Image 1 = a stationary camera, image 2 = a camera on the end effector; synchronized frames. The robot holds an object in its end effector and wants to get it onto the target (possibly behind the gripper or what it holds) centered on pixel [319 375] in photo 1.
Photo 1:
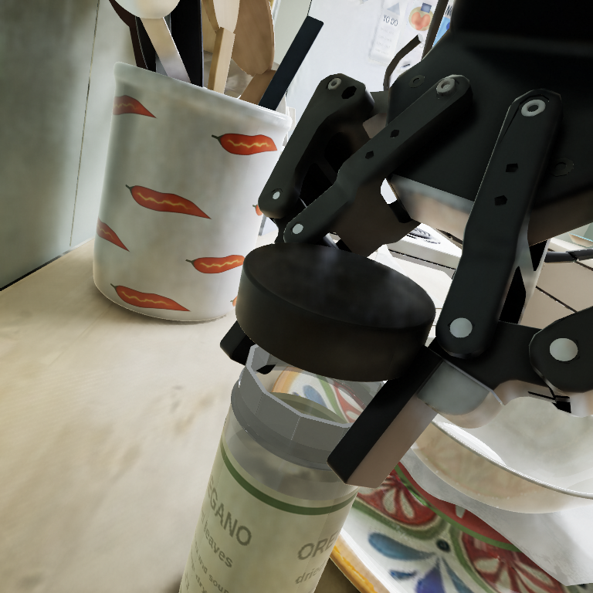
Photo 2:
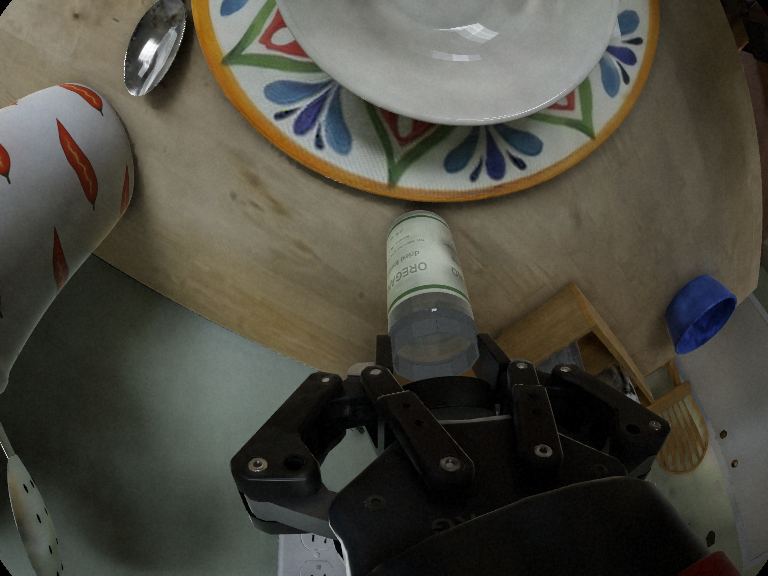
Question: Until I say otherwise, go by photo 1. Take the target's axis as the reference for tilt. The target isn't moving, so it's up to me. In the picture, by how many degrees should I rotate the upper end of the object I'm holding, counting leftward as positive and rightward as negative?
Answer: -3°
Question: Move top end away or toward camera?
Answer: away
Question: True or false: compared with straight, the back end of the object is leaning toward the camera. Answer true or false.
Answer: true
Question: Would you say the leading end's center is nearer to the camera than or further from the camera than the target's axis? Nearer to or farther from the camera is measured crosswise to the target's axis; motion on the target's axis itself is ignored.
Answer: Nearer
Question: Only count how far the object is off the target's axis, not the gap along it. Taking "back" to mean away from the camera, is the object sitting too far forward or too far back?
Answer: too far forward
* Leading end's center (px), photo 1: x=327, y=324
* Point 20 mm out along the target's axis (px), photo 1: x=341, y=315
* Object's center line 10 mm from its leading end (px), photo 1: x=337, y=291
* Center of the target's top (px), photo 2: x=435, y=360
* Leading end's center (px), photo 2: x=440, y=398
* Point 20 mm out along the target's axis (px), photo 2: x=440, y=395
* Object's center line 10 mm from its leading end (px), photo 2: x=442, y=418
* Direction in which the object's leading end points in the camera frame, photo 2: [-0.02, -0.75, 0.66]
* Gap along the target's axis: 18.4 mm
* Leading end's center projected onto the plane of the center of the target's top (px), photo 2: x=436, y=366
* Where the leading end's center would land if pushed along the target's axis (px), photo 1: x=307, y=380
